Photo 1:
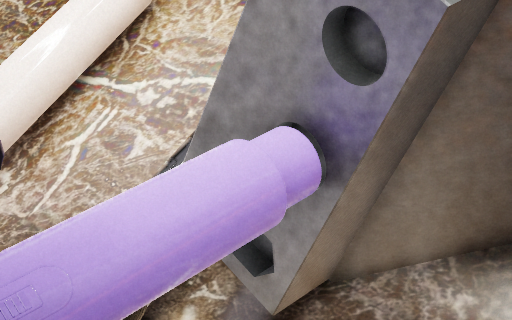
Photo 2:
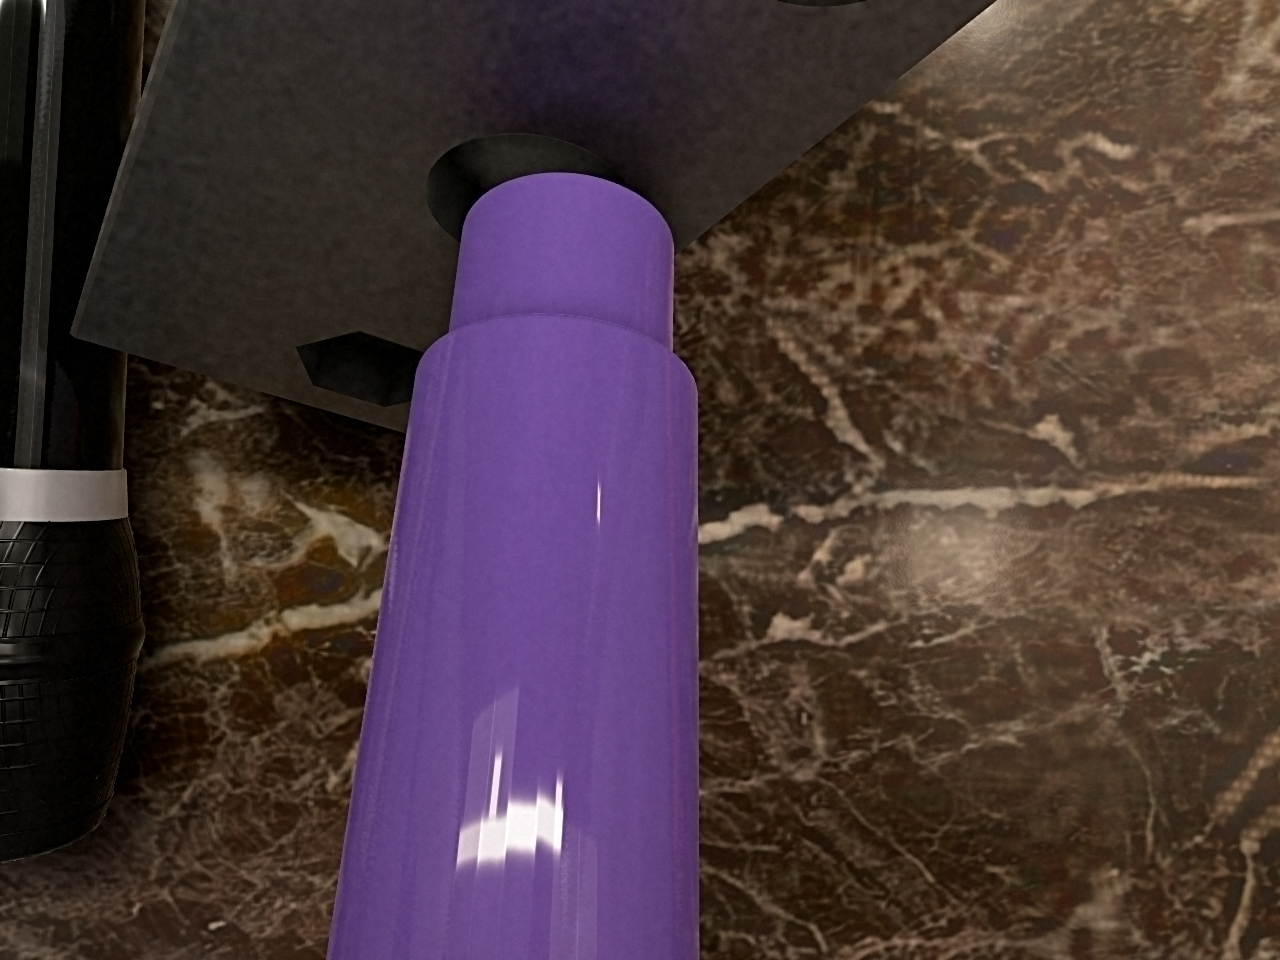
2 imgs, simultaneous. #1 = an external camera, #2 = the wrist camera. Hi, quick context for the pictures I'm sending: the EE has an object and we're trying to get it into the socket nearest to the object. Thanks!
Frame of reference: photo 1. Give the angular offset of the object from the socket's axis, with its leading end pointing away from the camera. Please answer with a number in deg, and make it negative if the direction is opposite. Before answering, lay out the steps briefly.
If it were straight, the object would be seen about 50° from end-on
It's seen about 50° from end-on
Its rear end leans 50 - 50 = 0°
Answer: 0
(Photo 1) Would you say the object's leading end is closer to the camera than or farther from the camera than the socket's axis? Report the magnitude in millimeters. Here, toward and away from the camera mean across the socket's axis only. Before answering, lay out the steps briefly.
Photo 1: leading end at [294, 160], socket at [297, 157]
Photo 2: leading end at [569, 238], socket at [530, 206]
Let g be the gap along the axis, d the offset away from photo 1's camera, and s the offset downward in photo 1
s ≈ 0.5 mm
In photo 1 it looks 1.2 mm out along the axis: 0.77 g + 0.64 d = 1.2
In photo 2 it looks 5.0 mm across the axis (right is positive): -0.76 d + 0.65 s = 5.0
Solving: g = 6.7 mm, d = -6.2 mm
Answer: 6.2 mm closer
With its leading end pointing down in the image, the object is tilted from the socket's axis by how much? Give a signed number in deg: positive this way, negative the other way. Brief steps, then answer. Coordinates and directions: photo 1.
Leading end at [294, 160]
50 mm back along its center line: [185, 219]
If it were straight, that would be at [185, 220]
The difference has a component of 0.8 px up in the image
At about 3.24 px/mm, that's 0.8 / 3.24 = 0.2 mm
Its rear end leans asin(0.2 / 50) = 0° that way
Answer: 0
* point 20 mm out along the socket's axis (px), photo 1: [257, 179]
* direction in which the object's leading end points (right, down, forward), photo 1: [0.69, -0.37, 0.62]
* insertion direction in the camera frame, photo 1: [0.69, -0.37, 0.62]
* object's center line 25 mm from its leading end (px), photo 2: [555, 424]
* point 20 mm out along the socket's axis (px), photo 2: [517, 344]
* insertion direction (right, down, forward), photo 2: [0.03, -0.92, 0.39]
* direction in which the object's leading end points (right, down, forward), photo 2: [0.03, -0.92, 0.40]
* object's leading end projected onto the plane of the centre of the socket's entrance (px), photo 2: [572, 192]
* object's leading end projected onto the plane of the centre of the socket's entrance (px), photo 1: [308, 152]
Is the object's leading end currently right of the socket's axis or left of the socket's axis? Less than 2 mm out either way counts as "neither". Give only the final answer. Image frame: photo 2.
right
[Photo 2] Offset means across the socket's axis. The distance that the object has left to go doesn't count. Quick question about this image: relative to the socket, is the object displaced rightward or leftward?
It's displaced rightward.
